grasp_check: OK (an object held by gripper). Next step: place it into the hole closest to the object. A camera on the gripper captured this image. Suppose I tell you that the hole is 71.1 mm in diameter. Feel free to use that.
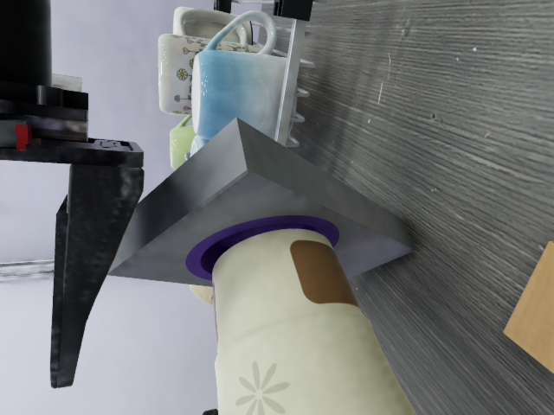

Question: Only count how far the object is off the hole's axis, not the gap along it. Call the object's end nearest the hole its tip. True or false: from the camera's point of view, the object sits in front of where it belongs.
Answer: True

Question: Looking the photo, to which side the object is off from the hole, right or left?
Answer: Right

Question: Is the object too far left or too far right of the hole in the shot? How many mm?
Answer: Right, 3.9 mm

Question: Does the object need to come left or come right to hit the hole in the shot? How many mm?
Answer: Left, 3.9 mm

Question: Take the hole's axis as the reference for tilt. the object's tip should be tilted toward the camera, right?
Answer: yes

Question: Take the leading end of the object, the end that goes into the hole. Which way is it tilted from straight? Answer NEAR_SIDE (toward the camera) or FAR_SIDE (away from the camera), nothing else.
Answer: FAR_SIDE
